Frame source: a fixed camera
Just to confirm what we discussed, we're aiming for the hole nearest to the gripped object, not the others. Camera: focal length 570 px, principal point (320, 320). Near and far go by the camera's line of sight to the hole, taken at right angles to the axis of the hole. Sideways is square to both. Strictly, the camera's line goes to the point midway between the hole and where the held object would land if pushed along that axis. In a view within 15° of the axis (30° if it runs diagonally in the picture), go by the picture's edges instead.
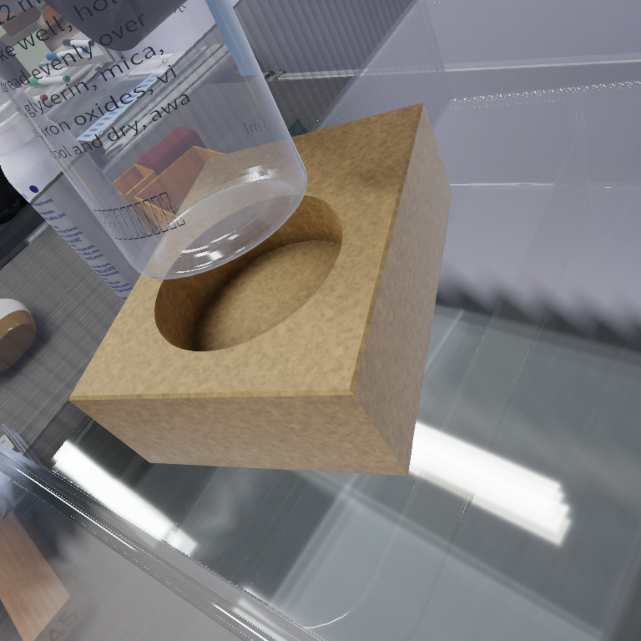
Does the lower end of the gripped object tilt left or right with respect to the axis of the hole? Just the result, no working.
left

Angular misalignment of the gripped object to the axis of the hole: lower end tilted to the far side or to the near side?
near side

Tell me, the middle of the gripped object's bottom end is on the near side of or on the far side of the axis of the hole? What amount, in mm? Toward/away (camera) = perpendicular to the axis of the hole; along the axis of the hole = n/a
far side, 1.3 mm

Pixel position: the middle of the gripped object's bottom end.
(223, 223)

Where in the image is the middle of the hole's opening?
(244, 265)

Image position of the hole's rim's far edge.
(215, 223)

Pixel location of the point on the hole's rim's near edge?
(283, 321)

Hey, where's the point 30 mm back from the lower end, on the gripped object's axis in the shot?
(135, 72)

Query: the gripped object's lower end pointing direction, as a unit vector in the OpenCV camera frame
[0.38, 0.73, 0.57]

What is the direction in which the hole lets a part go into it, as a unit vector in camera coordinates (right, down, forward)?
[0.40, 0.63, 0.67]

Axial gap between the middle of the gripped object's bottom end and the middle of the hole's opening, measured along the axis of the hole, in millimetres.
9.9 mm

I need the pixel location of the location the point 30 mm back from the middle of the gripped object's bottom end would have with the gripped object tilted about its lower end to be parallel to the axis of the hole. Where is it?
(125, 82)

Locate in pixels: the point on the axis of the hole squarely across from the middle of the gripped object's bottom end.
(219, 230)

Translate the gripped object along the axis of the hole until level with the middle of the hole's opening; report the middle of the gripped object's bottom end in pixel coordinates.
(248, 259)
